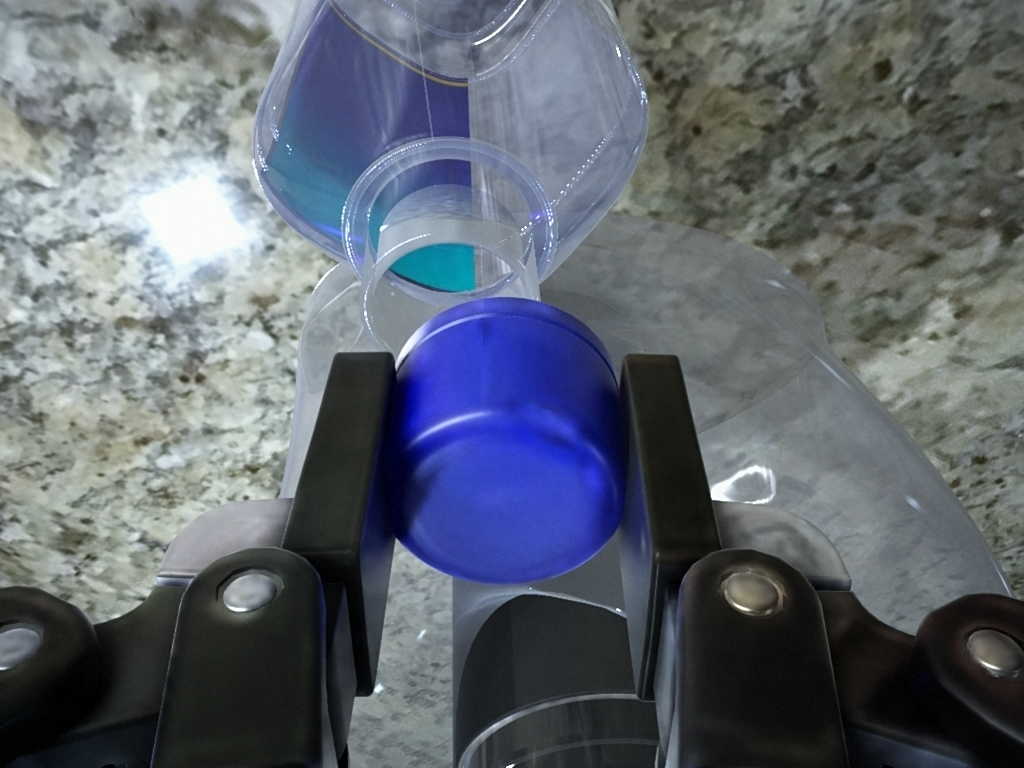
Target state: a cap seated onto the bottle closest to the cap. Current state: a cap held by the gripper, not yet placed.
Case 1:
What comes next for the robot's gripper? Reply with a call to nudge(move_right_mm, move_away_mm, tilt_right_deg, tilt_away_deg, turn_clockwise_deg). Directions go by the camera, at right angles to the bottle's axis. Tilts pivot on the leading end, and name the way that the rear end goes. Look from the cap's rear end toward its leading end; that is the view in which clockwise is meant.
nudge(-7.1, -7.2, 3, 4, 0)

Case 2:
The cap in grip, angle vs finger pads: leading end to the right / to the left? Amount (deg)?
Right, 0.2°

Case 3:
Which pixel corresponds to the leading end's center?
(504, 392)

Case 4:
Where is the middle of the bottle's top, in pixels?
(450, 310)

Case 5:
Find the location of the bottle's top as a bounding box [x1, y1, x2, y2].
[358, 232, 541, 379]

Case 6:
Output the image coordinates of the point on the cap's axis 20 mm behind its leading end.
(503, 491)

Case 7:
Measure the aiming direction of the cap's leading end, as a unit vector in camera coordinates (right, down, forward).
[0.00, -0.59, 0.81]

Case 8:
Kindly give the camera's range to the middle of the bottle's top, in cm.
13.7 cm

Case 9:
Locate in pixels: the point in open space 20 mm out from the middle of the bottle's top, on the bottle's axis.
(450, 405)

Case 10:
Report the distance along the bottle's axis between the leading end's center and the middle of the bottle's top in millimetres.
9.5 mm

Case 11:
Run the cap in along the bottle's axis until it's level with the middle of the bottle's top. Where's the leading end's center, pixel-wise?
(502, 349)
